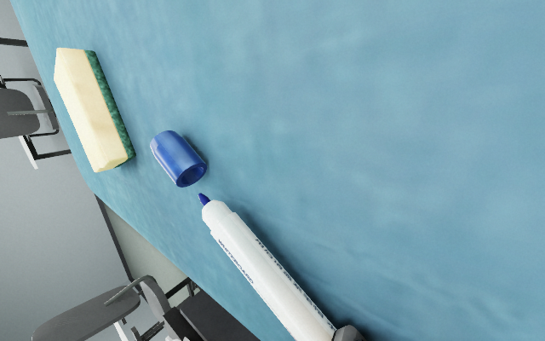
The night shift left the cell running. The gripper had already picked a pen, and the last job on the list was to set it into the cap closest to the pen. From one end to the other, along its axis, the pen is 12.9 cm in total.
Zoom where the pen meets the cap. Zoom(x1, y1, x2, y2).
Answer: zoom(130, 150, 230, 250)
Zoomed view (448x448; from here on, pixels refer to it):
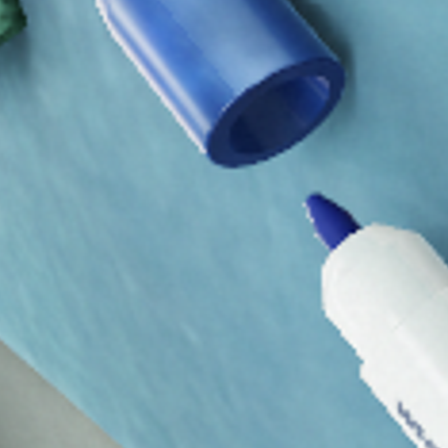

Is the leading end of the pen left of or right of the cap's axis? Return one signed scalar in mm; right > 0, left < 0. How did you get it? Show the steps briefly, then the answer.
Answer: Leading end at (311, 198), cap at (280, 115)
Gap along the axis ≈ 12.1 mm
Pushed straight in, it lands at (253, 125)
Its miss has a component of 27.0 px left
Scale that way ≈ 8.65 px/mm
Offset = 27.0 / 8.65 = 3.1 mm
So: -3.1

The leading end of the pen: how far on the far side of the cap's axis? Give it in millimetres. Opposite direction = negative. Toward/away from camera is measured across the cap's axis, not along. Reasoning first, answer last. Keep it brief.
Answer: Leading end at (311, 198), cap at (280, 115)
Gap along the axis ≈ 12.1 mm
Pushed straight in, it lands at (253, 125)
Its miss has a component of 7.7 px toward the camera
Scale that way ≈ 3.91 px/mm
Offset = 7.7 / 3.91 = 2.0 mm
So: -2.0
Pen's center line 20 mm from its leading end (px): (418, 326)
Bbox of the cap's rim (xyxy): [228, 75, 329, 154]
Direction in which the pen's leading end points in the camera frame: [-0.68, -0.69, 0.25]
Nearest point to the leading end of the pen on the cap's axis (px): (338, 186)
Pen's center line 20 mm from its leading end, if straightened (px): (415, 328)
